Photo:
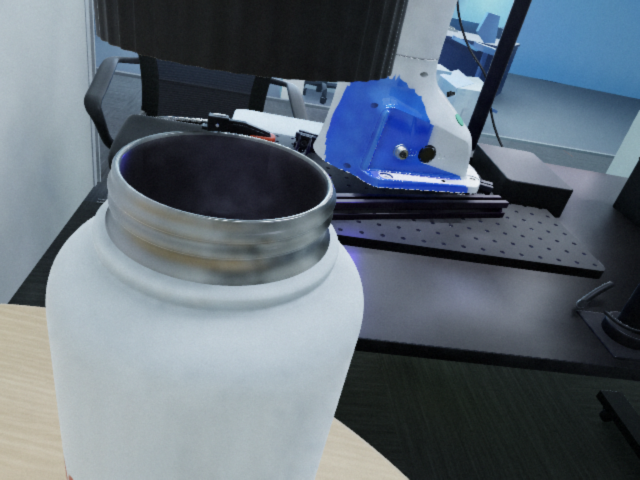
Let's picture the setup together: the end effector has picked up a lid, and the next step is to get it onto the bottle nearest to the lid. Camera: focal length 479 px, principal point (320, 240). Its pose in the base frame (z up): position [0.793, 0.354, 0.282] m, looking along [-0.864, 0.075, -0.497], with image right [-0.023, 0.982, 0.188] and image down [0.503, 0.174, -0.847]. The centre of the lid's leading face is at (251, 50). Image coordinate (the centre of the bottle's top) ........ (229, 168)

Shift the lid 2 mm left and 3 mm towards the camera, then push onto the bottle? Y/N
No. Swing the lid's back end 2 degrees right and 3 degrees towards the camera, pivoting on its bottom. Then make that move, and slide it straight on.

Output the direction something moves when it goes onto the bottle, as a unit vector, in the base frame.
[0.00, 0.00, -1.00]

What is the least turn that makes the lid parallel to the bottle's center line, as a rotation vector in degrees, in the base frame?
[-3, 3, 0]

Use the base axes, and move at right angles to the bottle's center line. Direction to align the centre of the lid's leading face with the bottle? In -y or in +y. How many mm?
-y, 2 mm

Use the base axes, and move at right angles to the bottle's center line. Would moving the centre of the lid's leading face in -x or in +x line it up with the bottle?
+x
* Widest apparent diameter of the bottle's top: 225 px
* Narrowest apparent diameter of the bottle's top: 90 px
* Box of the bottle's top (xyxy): [111, 129, 333, 223]
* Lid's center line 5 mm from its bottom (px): (253, 28)
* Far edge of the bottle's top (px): (233, 132)
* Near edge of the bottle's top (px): (222, 221)
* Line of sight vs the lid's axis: 83 degrees
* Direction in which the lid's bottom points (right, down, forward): [-0.14, 0.88, 0.46]
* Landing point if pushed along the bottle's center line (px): (238, 164)
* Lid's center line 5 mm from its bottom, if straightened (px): (254, 28)
